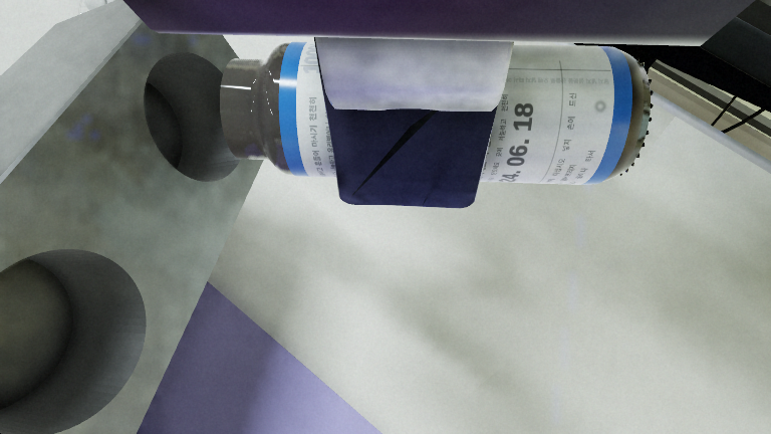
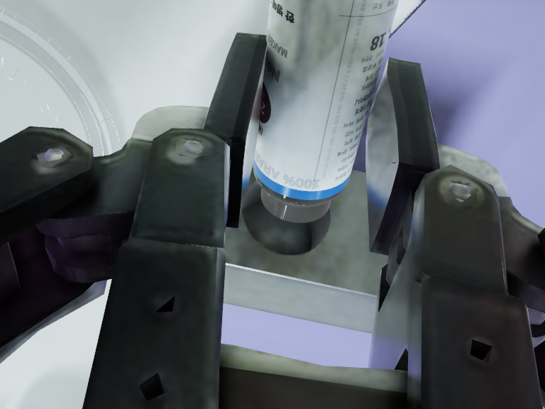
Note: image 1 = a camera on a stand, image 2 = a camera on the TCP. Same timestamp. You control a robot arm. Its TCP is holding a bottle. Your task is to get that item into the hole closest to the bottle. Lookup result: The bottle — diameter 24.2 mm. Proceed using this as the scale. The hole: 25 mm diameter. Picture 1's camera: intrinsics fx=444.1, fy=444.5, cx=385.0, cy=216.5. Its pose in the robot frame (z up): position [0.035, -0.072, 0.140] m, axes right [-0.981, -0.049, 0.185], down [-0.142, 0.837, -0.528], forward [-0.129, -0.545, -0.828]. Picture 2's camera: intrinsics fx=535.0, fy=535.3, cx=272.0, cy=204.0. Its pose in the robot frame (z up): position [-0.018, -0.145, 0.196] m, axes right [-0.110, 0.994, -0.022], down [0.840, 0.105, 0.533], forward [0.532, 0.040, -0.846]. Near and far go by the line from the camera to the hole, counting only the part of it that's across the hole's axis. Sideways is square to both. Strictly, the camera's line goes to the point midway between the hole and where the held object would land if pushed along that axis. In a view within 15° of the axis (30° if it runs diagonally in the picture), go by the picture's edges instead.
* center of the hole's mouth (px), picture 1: [201, 118]
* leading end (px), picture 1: [240, 110]
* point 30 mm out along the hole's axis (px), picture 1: [332, 91]
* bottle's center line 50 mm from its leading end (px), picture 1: [509, 116]
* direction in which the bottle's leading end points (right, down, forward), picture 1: [-1.00, -0.03, 0.05]
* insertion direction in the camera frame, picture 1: [-0.91, 0.06, 0.41]
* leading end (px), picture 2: [295, 197]
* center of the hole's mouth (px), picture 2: [287, 212]
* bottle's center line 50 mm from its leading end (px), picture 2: [330, 14]
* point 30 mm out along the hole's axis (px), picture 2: [317, 161]
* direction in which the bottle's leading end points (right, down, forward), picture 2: [-0.11, 0.71, 0.70]
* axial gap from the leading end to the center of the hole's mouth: 9.8 mm
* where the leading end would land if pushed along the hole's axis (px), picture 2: [287, 212]
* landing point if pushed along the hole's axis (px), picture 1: [201, 118]
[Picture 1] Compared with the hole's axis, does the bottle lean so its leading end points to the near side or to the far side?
near side
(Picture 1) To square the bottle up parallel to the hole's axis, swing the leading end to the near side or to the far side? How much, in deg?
far side, 18°
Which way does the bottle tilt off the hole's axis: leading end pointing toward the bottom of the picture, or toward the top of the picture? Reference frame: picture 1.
up
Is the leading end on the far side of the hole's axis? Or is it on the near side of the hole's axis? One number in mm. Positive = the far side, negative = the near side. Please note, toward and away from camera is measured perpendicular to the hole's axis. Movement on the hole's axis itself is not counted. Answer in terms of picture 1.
0.0
